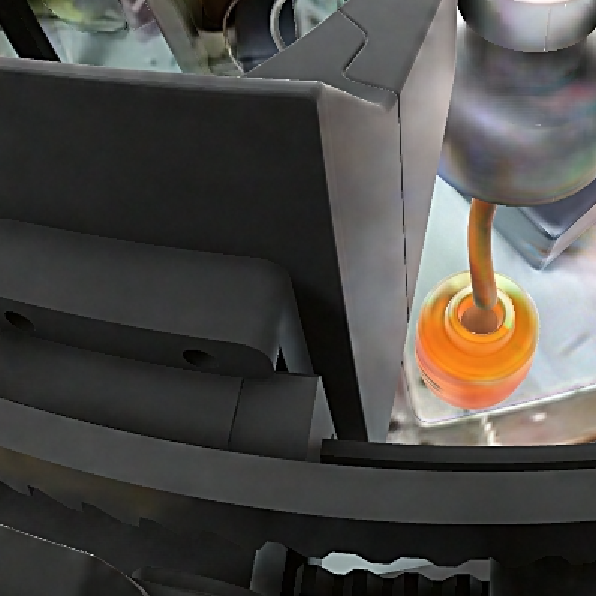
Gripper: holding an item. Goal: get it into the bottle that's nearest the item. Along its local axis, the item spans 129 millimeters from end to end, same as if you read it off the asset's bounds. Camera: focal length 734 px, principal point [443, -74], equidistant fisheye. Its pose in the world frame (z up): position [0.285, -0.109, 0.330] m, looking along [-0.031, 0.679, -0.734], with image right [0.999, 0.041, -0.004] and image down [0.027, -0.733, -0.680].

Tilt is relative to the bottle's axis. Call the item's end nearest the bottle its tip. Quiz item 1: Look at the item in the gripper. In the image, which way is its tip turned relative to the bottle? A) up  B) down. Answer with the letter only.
B

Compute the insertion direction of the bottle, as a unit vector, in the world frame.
[0.00, 0.00, -1.00]

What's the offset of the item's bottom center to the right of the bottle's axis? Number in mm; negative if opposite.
0

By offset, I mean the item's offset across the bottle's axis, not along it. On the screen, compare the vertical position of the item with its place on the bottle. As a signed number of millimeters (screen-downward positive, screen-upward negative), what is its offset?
+3 mm

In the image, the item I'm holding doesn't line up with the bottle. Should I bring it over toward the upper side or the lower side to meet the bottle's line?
upper
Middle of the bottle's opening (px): [481, 312]
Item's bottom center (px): [485, 300]
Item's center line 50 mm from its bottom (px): [495, 216]
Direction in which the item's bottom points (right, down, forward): [0.00, 0.78, 0.62]

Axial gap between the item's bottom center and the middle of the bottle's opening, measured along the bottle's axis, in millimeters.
Hard to tell from nearly end-on: roughly 13 to 38 mm. A look from the side would settle it.
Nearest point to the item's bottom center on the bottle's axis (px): [485, 291]
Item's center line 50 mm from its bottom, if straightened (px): [495, 247]
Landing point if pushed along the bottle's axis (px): [481, 320]
